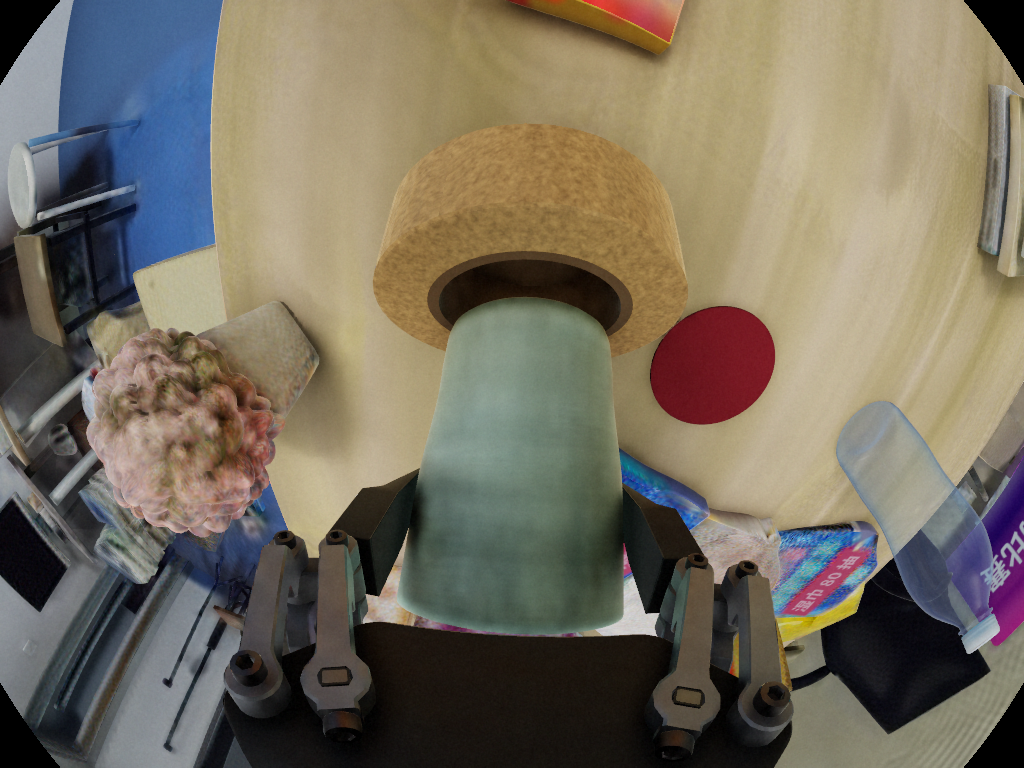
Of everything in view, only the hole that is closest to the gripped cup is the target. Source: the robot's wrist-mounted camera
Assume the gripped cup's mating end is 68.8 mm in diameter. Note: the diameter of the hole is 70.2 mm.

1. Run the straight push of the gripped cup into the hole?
No. Swing the gripped cup's tail end 4° to the far side, pivoting on its leading end. Move the gripped cup 16.8 mm to the near side. Then slide it straight in.
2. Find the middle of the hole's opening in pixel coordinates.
(529, 311)
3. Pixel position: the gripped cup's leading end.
(529, 336)
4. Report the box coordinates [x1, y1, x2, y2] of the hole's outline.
[438, 259, 620, 347]
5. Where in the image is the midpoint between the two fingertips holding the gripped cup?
(519, 478)
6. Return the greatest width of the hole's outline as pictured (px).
182 px
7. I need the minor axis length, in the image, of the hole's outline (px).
87 px
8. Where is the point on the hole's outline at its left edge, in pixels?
(440, 309)
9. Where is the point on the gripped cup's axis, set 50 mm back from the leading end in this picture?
(522, 453)
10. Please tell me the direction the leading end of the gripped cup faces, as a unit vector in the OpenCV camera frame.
[0.07, -0.92, 0.38]
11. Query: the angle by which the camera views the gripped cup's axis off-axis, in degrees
61°
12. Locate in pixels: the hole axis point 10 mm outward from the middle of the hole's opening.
(528, 335)
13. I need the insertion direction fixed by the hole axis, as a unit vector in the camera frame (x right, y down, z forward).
[0.05, -0.95, 0.31]
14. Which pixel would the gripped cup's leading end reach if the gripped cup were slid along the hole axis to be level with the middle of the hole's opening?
(529, 330)
